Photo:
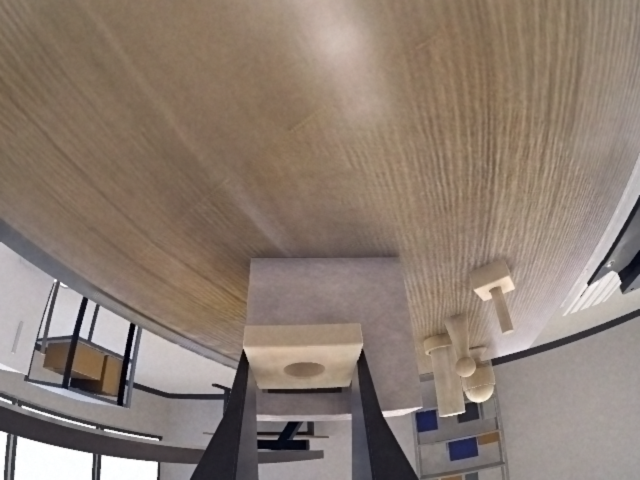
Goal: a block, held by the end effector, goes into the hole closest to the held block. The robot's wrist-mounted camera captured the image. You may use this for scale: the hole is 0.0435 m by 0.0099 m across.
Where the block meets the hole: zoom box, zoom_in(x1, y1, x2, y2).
zoom_in(230, 280, 390, 440)
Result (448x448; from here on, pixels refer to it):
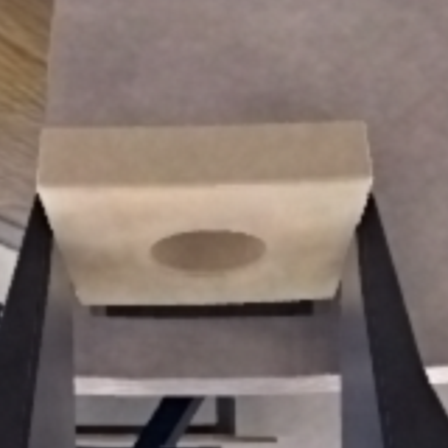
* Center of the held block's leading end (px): [206, 280]
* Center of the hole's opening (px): [209, 291]
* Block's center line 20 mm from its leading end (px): [206, 234]
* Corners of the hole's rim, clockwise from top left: [91, 265], [327, 263], [330, 314], [89, 317]
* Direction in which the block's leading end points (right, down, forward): [-0.04, 0.71, 0.71]
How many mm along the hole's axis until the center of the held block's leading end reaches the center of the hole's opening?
Unclear from nearly end-on: about 8 to 26 mm. A side view would settle it.
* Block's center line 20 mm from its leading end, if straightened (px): [206, 254]
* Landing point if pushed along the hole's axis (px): [206, 294]
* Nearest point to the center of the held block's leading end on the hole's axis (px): [209, 277]
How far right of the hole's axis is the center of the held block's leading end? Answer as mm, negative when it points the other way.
-0.5
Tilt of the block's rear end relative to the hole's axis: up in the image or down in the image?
Up
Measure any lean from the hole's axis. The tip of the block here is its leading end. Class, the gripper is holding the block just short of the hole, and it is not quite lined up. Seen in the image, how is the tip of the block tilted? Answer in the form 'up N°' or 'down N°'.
down 9°
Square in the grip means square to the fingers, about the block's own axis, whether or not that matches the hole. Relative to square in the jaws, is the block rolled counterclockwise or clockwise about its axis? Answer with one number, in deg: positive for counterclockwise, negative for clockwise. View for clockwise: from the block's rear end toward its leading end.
2
